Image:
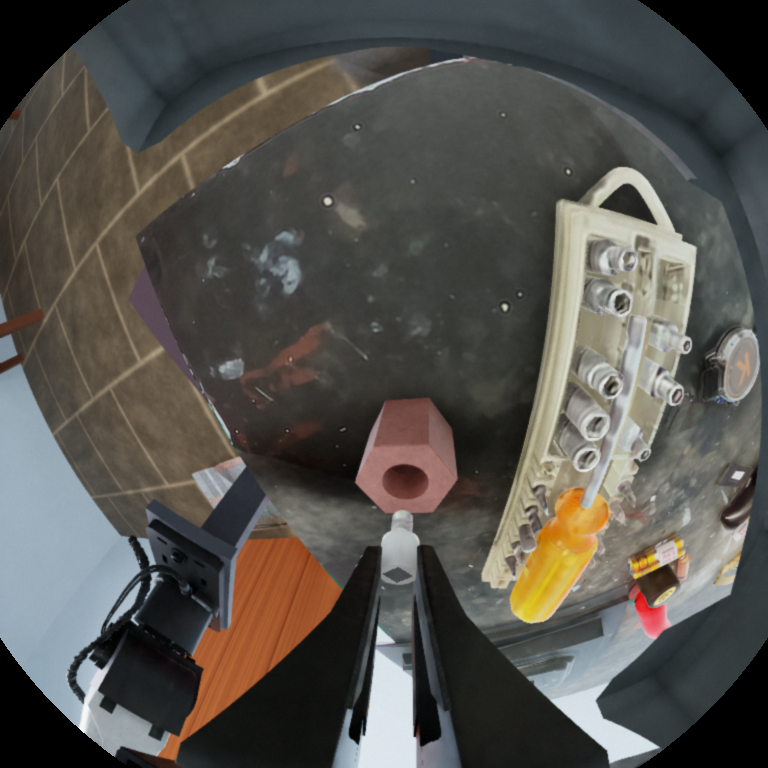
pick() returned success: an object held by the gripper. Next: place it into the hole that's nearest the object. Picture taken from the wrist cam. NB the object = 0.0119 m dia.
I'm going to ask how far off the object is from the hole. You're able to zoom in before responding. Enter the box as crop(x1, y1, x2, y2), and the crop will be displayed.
crop(330, 460, 520, 650)
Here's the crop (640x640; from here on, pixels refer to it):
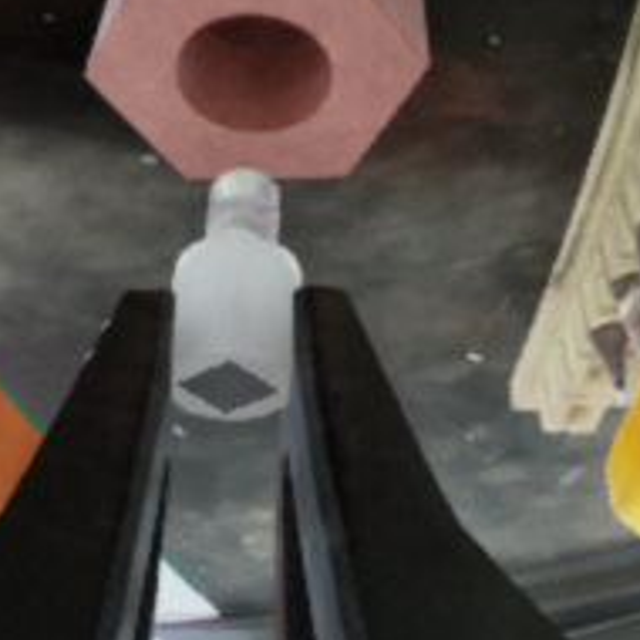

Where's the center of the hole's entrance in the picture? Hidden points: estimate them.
(253, 76)

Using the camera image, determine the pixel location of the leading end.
(245, 190)

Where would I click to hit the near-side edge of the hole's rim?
(260, 14)

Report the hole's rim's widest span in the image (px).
159 px

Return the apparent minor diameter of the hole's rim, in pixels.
119 px

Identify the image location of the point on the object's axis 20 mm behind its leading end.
(231, 345)

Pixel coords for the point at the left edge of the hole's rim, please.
(174, 68)

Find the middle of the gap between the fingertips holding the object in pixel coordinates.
(231, 324)

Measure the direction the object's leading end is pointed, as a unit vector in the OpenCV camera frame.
[0.10, -0.38, 0.92]

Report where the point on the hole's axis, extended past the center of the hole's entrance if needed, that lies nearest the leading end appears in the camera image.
(245, 150)

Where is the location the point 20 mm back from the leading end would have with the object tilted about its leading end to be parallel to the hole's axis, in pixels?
(226, 345)

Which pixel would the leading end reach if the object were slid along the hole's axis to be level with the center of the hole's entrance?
(253, 116)

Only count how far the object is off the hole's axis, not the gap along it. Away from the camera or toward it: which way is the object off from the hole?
away

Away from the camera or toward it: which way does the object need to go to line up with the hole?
toward

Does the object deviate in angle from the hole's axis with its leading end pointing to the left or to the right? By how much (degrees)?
left, 1 degree
